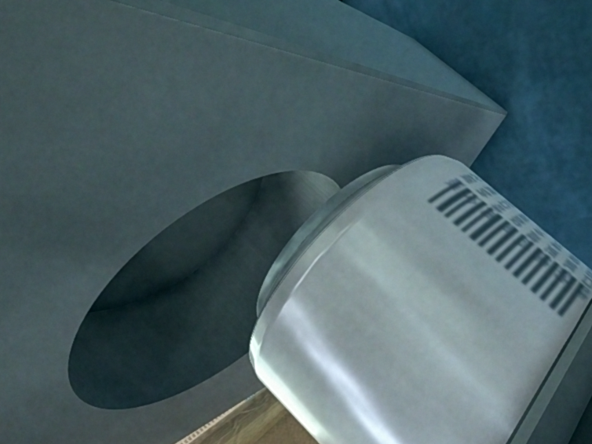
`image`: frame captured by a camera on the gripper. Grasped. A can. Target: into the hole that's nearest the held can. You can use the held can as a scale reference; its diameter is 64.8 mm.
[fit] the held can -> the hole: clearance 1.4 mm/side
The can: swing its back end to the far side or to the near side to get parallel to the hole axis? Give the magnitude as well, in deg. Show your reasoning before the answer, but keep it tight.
If it were straight, the can would be seen about 70° from end-on
It's seen about 70° from end-on
Its back end leans 70 - 70 = 0°
Answer: 0°
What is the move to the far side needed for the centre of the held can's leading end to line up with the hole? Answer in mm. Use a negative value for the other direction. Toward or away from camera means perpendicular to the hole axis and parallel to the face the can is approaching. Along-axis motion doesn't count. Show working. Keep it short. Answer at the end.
Leading end at [340, 251], hole at [237, 297]
Gap along the axis ≈ 8.4 mm
Pushed straight in, it lands at [316, 229]
Its miss has a component of 5.1 px to the far side
Scale that way ≈ 1.88 px/mm
Offset = 5.1 / 1.88 = 2.7 mm
Answer: -2.7
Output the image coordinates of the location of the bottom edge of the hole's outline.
[120, 409]
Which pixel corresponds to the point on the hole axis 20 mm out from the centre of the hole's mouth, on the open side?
[297, 359]
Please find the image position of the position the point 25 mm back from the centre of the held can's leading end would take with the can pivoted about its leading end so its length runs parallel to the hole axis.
[418, 324]
